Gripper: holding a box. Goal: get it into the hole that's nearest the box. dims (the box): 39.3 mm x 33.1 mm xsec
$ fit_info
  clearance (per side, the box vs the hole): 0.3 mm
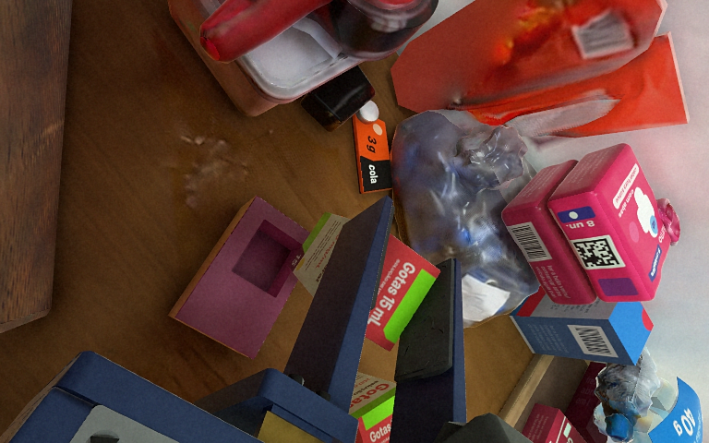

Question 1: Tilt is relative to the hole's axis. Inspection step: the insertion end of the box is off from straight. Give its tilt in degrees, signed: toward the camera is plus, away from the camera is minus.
-14°
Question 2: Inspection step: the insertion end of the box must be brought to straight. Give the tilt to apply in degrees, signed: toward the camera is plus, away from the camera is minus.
14°
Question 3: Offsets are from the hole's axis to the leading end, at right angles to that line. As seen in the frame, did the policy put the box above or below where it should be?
Below
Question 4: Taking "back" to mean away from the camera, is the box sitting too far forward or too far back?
too far back
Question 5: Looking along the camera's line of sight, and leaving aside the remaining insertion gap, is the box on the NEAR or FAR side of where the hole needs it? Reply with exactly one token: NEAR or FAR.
FAR
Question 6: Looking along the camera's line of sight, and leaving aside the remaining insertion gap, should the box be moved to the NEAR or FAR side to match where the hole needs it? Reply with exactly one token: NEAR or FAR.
NEAR
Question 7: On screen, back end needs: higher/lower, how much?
Higher, 13°
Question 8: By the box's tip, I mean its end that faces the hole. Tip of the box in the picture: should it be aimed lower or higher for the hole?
lower
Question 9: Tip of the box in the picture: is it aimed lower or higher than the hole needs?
higher
